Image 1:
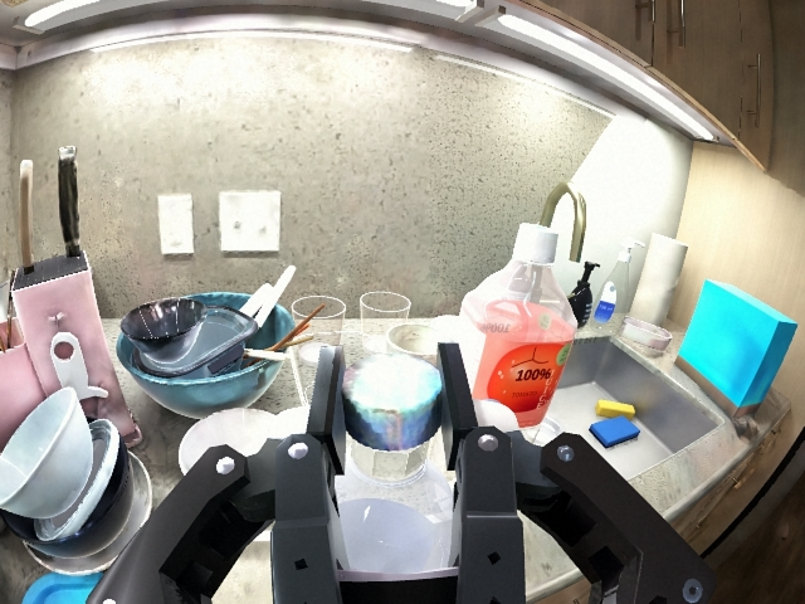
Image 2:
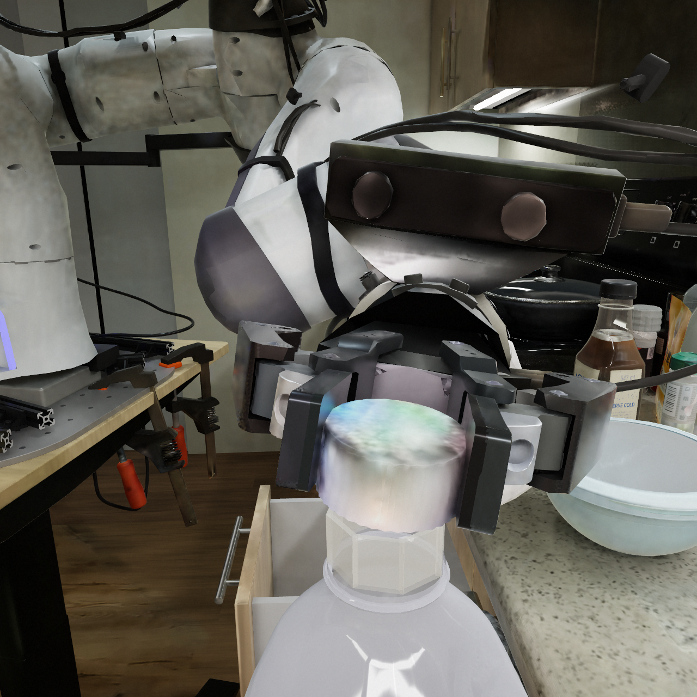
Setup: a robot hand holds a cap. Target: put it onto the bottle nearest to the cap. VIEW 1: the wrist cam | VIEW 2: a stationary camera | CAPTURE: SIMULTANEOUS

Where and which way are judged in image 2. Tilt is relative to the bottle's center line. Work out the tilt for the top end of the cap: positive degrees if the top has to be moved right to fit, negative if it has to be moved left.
-7°

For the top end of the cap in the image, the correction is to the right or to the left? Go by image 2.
left

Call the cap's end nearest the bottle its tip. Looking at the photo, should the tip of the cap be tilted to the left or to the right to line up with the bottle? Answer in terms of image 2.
To the right.

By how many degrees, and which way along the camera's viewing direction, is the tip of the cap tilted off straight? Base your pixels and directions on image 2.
2° away from the camera
